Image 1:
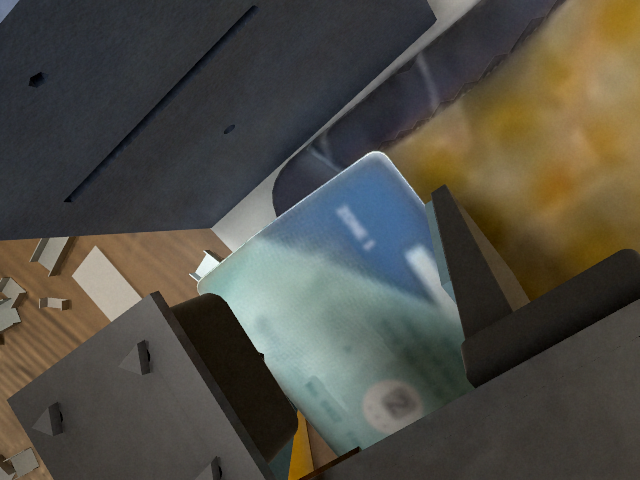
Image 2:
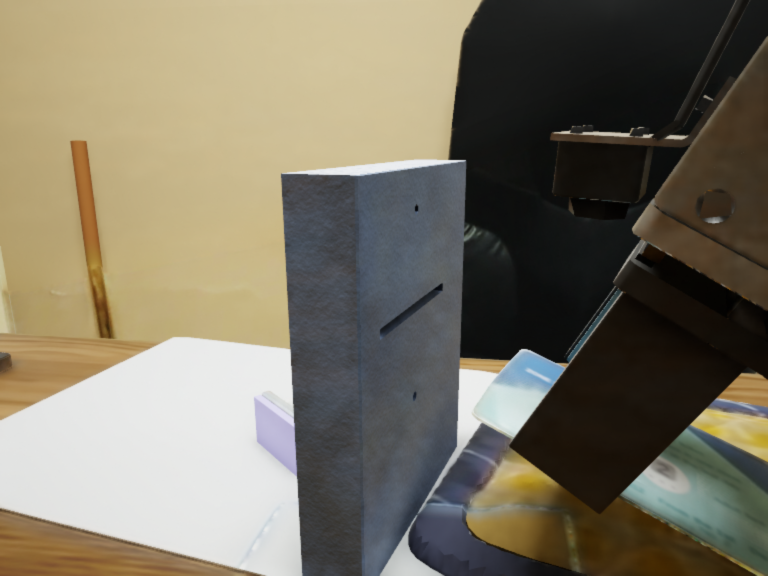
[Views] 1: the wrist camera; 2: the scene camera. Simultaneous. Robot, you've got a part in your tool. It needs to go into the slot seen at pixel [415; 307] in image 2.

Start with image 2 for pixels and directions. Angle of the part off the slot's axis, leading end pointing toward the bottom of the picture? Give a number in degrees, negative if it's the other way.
-18
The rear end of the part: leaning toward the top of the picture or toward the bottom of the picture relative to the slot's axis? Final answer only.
down
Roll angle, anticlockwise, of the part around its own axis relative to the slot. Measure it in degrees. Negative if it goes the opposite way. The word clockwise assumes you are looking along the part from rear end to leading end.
2
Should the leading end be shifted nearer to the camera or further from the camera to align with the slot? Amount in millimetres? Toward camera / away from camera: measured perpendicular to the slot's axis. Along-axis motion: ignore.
8.3 mm nearer
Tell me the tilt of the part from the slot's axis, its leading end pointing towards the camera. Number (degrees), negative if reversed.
2
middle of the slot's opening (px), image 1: x=156, y=110
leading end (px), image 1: x=277, y=216
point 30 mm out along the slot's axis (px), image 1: x=233, y=212
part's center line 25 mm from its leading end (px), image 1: x=338, y=292
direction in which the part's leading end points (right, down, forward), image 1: [-0.62, -0.77, -0.15]
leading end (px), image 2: x=496, y=375
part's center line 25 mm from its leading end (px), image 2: x=562, y=408
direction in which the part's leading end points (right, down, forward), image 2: [-0.84, -0.41, 0.36]
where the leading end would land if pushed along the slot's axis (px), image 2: x=415, y=362
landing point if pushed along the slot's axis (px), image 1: x=204, y=122
